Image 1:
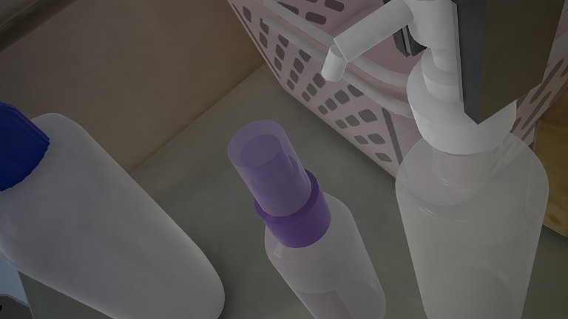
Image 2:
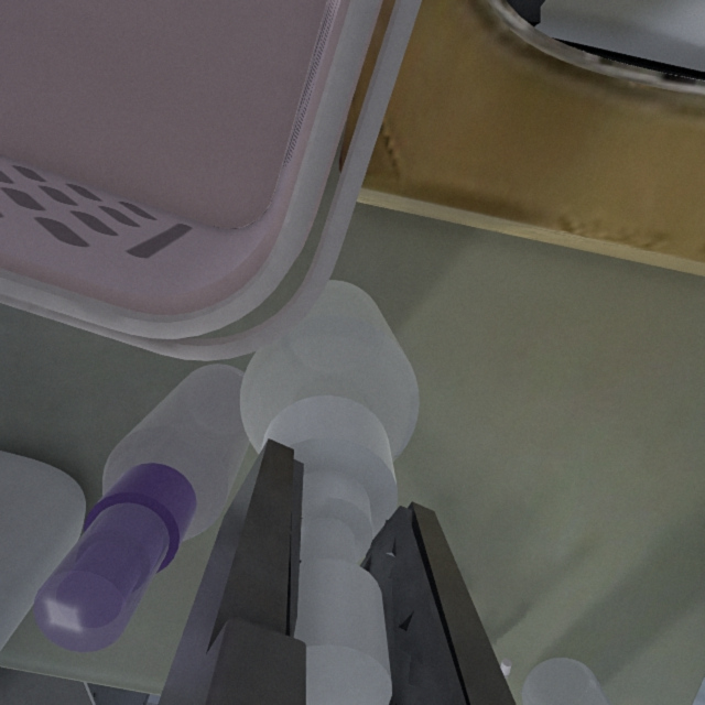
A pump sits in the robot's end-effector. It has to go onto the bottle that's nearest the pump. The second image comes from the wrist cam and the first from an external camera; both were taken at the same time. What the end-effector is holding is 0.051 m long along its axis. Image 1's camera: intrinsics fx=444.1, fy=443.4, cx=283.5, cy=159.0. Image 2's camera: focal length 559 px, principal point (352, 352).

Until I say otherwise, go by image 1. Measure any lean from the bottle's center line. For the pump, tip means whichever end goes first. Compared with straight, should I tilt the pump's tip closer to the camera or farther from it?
Closer to the camera.
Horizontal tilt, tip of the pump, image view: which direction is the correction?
Left
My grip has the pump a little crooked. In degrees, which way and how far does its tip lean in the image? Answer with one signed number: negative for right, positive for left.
-6°
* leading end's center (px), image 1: (464, 114)
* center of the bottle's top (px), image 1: (466, 158)
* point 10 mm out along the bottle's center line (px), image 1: (466, 137)
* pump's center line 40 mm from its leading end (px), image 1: (439, 12)
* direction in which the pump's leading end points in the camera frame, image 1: [0.45, 0.43, 0.79]
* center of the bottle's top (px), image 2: (329, 420)
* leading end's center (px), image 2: (326, 450)
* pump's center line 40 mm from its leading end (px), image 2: (317, 623)
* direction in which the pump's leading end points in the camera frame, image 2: [-0.01, -0.41, 0.91]
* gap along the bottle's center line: 19.3 mm
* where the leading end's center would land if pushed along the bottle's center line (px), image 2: (327, 418)
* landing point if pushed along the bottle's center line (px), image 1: (465, 157)
